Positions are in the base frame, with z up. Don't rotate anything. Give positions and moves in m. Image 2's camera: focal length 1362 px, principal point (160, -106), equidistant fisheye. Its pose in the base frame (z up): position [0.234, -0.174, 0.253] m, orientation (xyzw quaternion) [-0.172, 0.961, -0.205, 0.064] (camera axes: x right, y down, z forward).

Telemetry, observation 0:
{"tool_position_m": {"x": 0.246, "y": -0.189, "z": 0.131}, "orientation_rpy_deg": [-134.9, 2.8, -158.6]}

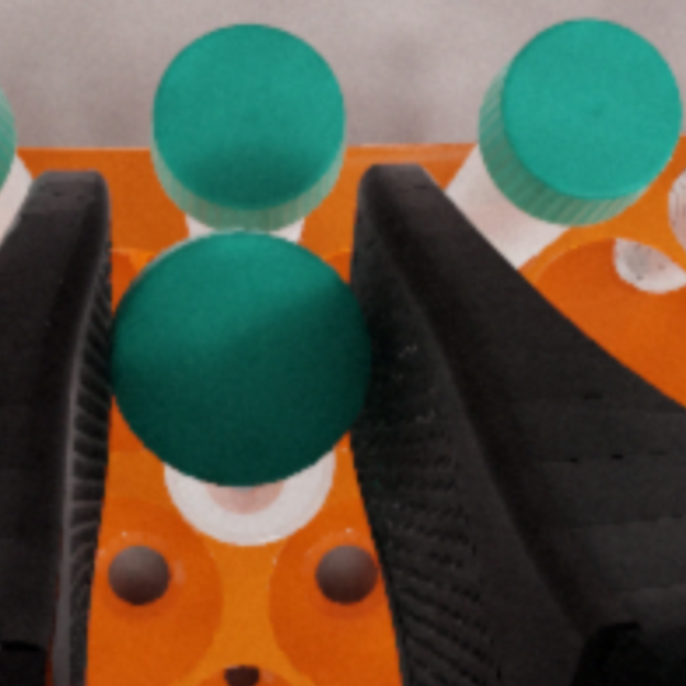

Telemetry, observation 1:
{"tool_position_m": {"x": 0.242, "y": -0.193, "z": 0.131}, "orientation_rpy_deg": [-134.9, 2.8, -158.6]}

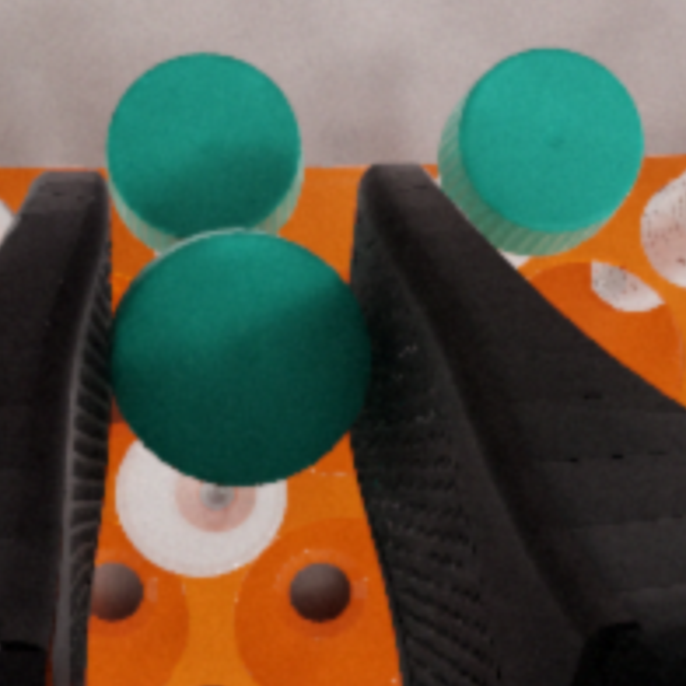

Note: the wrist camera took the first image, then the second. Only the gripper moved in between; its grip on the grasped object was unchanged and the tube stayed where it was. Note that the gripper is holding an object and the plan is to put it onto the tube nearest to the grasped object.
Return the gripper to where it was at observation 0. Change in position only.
{"x": 0.004, "y": 0.004, "z": 0.000}
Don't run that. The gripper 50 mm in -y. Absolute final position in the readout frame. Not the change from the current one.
{"x": 0.242, "y": -0.243, "z": 0.131}
